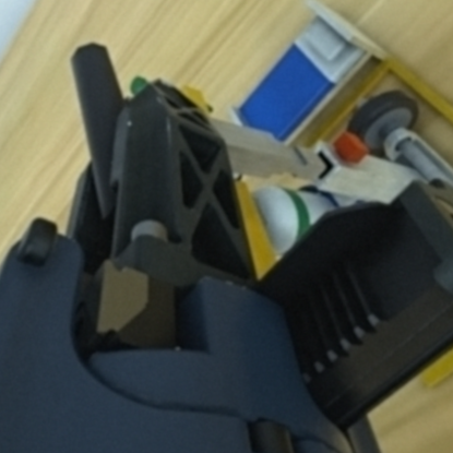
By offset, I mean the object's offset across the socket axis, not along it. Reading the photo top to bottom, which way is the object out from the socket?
Toward the bottom
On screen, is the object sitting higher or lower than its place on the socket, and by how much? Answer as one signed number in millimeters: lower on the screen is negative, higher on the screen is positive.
-0.9 mm
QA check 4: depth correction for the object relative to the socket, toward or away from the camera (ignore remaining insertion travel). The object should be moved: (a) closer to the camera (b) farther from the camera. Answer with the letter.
b
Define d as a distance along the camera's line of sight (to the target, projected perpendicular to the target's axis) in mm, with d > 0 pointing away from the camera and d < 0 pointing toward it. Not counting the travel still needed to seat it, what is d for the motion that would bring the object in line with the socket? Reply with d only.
8.1
